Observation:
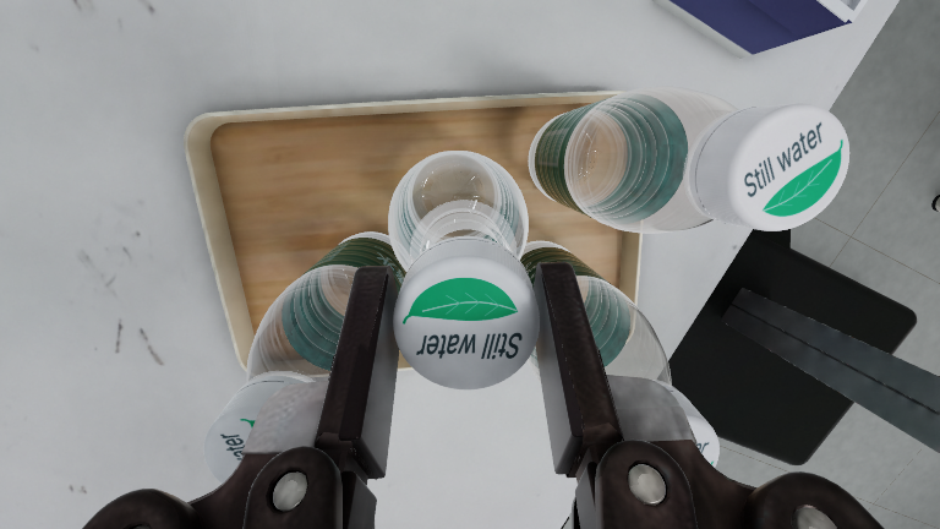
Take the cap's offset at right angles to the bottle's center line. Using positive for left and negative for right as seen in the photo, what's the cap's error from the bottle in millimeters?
+1.0 mm
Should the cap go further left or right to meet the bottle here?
right
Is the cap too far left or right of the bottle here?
left
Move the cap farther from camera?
No
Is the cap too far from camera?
Yes
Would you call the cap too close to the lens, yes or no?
No
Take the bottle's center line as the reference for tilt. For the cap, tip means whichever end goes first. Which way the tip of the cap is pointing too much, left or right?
It points too much to the right.
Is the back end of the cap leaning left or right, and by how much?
Left, 4°
